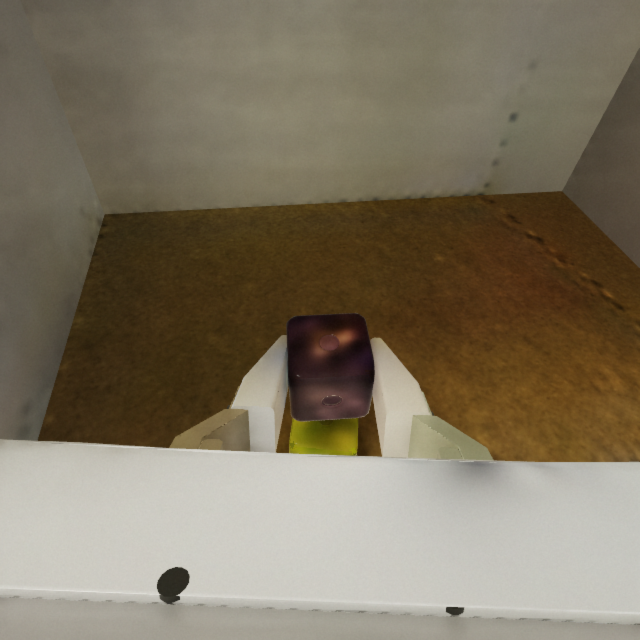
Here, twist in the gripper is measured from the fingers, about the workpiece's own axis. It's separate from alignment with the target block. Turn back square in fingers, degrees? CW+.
+7°

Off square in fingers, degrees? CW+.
-7°

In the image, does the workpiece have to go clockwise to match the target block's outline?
Yes.

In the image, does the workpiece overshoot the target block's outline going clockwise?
No.
